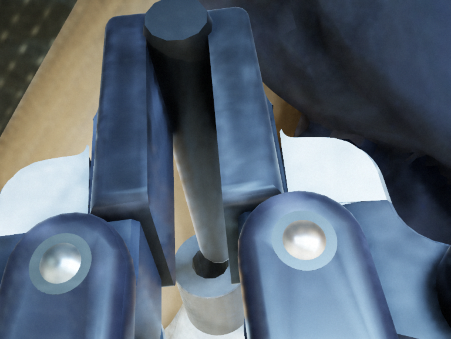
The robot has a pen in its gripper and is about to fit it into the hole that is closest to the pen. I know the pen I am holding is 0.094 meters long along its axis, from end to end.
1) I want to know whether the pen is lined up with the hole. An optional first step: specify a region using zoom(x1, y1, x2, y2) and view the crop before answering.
zoom(140, 140, 290, 290)
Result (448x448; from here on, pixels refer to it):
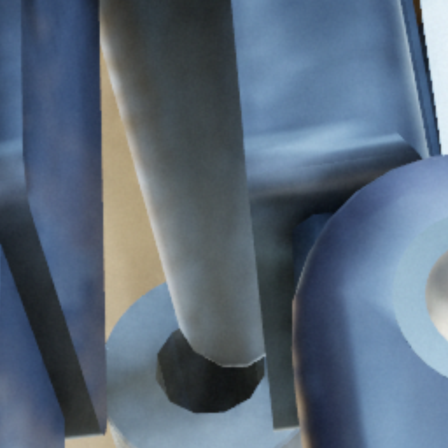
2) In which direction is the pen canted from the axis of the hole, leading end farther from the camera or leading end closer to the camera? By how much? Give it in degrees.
Farther, 11.2°
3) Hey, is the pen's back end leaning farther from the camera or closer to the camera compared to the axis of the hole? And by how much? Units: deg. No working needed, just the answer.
Closer, 11.2°
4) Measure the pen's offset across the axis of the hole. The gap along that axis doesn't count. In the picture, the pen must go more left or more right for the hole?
More left
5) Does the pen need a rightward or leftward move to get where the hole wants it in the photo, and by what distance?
Leftward, 3.3 mm
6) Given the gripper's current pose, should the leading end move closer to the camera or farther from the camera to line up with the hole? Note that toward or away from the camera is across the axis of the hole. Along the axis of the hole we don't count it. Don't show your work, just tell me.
Farther
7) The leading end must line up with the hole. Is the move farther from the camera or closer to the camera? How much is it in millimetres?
Farther, 0.7 mm
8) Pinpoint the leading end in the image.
x=235, y=326
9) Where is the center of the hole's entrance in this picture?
x=210, y=364
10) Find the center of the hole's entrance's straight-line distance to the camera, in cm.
16.0 cm
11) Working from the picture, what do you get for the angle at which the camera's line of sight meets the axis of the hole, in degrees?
30.6°
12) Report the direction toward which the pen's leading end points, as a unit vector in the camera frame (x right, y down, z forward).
[0.05, 0.49, 0.87]
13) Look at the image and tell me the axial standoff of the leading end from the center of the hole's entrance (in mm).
7.7 mm
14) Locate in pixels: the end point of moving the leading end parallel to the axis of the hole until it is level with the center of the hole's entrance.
x=241, y=364
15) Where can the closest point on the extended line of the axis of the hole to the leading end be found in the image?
x=202, y=327
